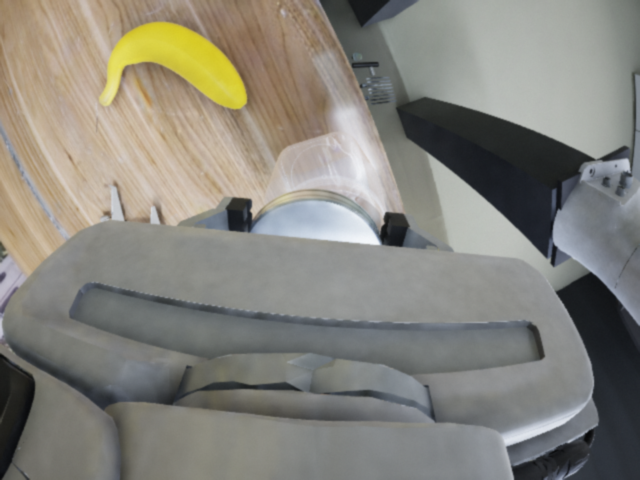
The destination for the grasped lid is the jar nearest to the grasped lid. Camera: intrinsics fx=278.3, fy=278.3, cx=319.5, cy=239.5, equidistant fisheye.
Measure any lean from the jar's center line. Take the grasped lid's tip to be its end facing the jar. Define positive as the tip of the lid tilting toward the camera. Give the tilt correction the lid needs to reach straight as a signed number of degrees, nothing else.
6

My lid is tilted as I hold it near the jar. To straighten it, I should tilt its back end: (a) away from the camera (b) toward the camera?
a

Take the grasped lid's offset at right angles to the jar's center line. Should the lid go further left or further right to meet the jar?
right

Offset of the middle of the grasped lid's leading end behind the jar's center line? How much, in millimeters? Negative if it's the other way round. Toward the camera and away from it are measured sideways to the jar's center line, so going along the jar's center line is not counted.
-1.4

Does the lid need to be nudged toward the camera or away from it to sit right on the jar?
Away from it

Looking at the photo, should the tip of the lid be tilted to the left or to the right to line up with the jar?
To the left.

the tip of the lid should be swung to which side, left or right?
left

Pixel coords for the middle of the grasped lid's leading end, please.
[313, 255]

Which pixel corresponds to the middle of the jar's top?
[332, 244]

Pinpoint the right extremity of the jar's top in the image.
[390, 240]

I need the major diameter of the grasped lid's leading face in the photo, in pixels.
137 px

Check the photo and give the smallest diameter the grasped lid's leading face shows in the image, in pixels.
119 px

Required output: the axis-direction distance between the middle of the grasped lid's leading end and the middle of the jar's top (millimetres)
13.3 mm

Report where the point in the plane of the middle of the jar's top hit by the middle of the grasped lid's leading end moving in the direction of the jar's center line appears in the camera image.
[313, 243]
